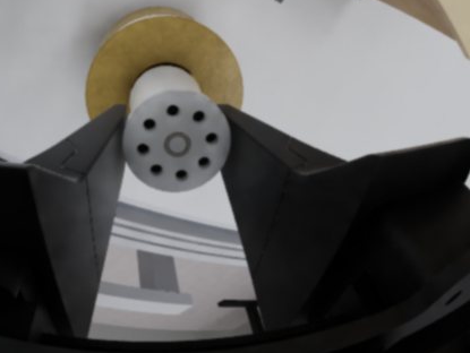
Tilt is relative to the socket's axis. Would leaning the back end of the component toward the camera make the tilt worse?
Yes
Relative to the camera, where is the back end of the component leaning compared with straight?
Toward the camera
